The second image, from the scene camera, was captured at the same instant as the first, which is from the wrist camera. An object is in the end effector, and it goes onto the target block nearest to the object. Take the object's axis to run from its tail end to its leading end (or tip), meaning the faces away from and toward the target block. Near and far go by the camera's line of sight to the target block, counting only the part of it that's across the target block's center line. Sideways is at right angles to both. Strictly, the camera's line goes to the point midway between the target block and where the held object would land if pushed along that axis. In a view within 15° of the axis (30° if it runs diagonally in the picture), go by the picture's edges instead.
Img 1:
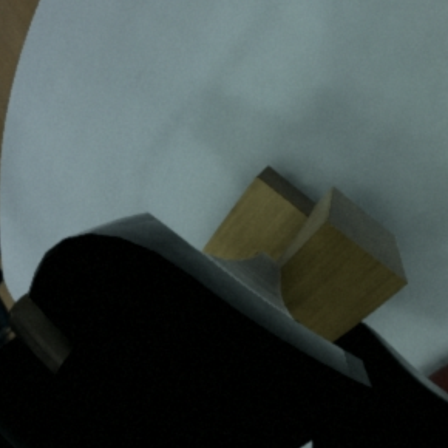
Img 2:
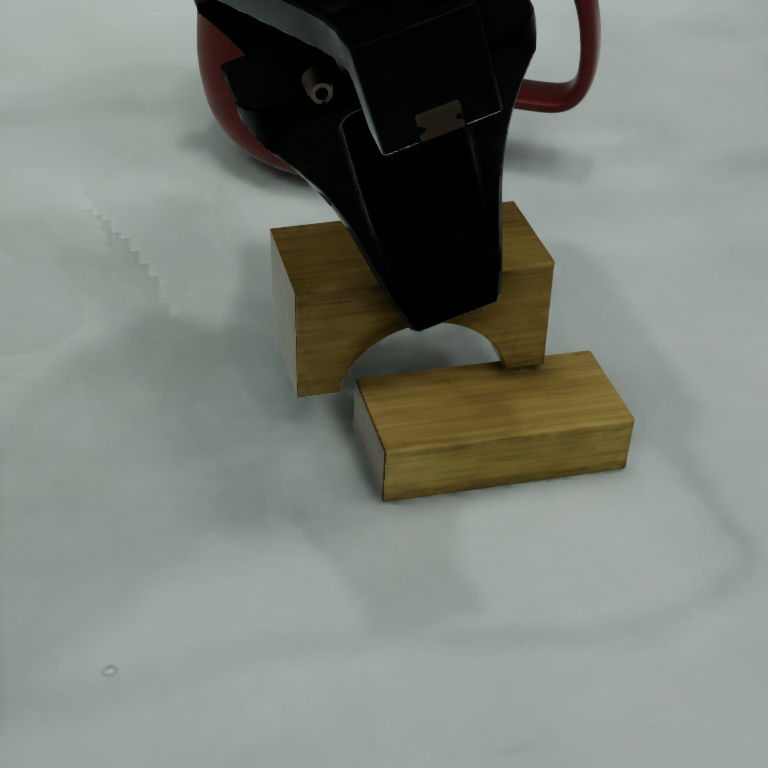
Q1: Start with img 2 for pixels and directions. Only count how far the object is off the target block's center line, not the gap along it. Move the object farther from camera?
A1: No
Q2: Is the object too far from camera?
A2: Yes
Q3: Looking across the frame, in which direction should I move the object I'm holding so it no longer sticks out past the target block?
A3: To the right.
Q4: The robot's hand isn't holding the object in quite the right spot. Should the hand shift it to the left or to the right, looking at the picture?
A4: It should shift it to the right.
